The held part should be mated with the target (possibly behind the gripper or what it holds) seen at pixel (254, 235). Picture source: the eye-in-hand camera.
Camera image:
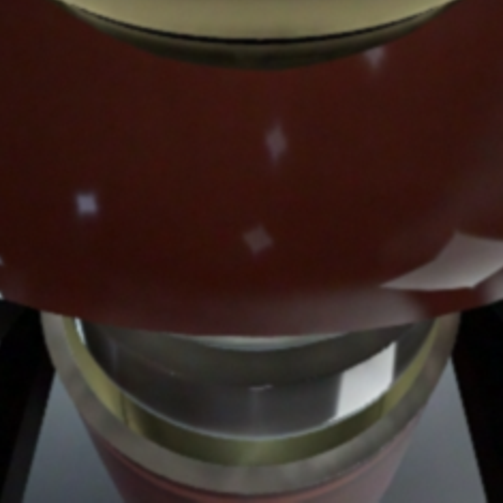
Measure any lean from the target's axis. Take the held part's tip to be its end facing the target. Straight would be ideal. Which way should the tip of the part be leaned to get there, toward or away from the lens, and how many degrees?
Away from the lens, 4.4°

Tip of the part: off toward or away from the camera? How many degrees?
Toward, 4.4°

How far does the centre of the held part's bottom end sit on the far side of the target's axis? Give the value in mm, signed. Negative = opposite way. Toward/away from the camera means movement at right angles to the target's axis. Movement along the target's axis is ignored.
6.3

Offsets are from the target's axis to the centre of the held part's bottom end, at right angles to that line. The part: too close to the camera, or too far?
Too far

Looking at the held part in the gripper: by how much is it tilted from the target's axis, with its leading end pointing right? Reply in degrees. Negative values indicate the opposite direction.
-0.6
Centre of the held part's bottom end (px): (251, 235)
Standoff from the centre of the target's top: 8.5 mm
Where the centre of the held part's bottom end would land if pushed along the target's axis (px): (252, 199)
